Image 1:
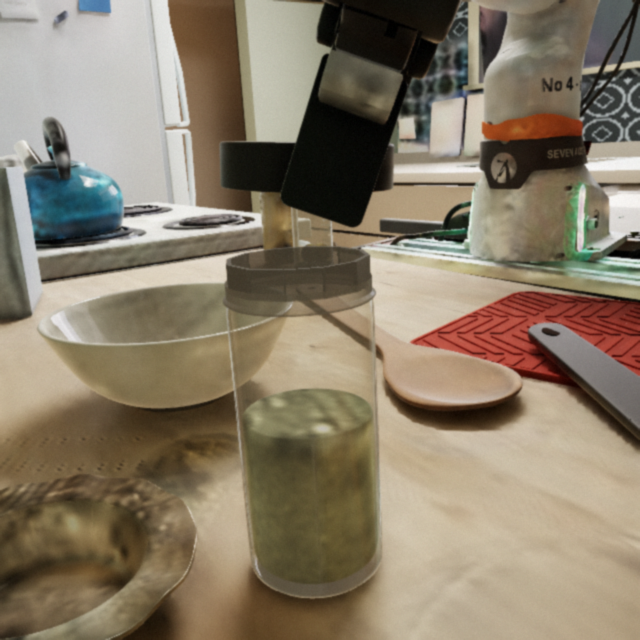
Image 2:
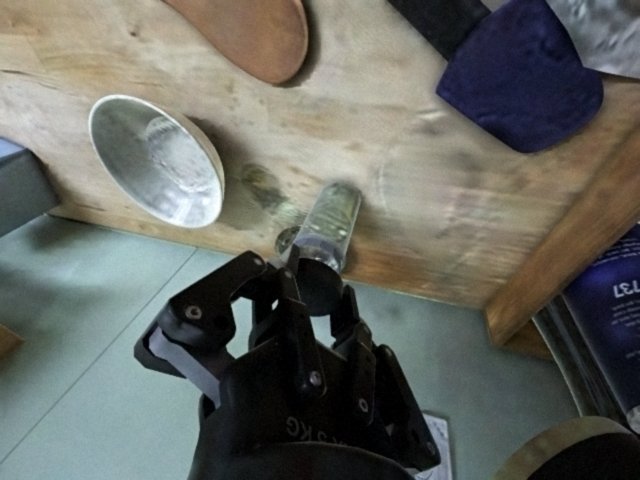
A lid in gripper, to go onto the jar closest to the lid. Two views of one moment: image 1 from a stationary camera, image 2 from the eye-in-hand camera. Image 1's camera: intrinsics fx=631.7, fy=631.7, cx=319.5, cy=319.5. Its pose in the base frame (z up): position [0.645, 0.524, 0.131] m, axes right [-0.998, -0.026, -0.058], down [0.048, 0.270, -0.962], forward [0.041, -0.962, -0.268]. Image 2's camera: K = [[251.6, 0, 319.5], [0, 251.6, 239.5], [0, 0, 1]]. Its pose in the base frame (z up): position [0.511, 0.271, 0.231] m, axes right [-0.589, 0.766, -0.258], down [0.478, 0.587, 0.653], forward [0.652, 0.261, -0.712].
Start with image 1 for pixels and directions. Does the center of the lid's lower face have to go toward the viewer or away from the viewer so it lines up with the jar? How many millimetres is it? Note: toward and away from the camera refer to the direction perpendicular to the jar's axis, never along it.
Away, 1 mm

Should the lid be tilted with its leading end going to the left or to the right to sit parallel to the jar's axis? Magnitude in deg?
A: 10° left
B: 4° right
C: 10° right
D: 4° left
B

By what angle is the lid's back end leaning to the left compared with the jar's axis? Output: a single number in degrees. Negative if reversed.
-4
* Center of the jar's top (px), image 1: [297, 256]
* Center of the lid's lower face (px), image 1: [307, 186]
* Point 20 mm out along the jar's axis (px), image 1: [292, 189]
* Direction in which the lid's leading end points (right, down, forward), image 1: [-0.01, 0.96, 0.27]
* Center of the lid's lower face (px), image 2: [310, 282]
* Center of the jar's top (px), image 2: [313, 264]
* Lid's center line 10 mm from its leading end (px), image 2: [306, 293]
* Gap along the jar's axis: 21 mm
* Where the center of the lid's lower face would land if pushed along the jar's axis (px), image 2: [317, 262]
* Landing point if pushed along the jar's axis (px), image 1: [311, 255]

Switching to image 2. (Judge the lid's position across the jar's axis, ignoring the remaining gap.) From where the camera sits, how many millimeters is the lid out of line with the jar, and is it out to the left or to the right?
3 mm, to the right

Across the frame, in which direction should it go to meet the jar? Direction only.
left
